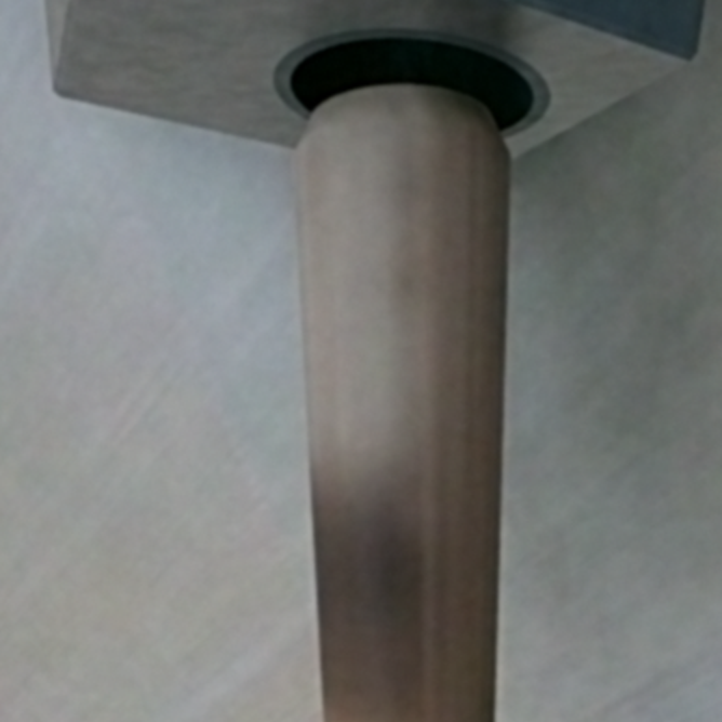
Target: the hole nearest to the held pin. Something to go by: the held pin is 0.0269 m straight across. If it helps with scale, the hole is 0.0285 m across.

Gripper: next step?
Swing the held pin's back end 4° left, pivoting on its leading end. Shift the held pin 1.2 mm right and 2.9 mm closer to the camera. Then guide it straight in.
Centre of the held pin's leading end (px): [401, 124]
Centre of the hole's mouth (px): [412, 97]
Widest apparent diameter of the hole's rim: 245 px
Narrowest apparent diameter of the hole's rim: 103 px
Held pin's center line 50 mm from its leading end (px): [407, 553]
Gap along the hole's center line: 1.7 mm
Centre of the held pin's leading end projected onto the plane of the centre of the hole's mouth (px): [401, 106]
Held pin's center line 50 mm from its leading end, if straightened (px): [384, 552]
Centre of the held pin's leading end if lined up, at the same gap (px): [411, 115]
